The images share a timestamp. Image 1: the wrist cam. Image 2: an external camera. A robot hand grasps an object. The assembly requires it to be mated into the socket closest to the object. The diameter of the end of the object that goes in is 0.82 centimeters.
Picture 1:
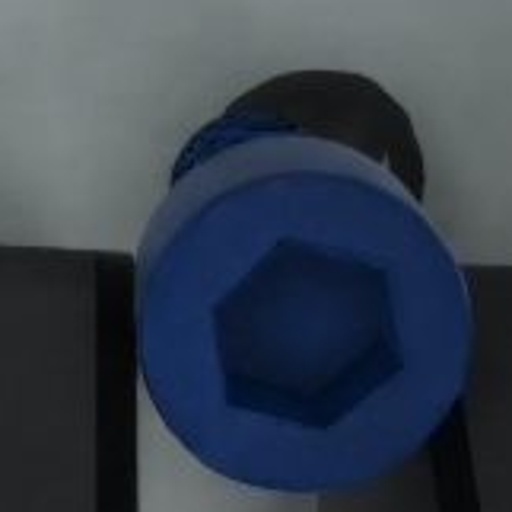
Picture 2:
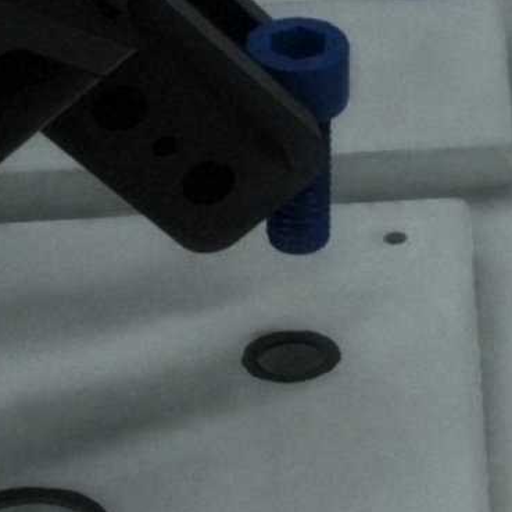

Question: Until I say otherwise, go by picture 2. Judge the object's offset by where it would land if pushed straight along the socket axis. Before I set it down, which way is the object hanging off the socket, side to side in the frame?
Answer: Right
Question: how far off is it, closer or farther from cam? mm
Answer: farther, 3.8 mm
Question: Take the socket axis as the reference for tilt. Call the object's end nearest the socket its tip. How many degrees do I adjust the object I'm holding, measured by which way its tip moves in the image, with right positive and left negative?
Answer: 3.6°
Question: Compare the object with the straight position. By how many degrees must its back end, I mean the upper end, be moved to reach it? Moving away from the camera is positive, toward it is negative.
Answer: +4.7°
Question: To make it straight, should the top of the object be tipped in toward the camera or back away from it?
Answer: It should be tipped 4.7 degrees back away from the camera.
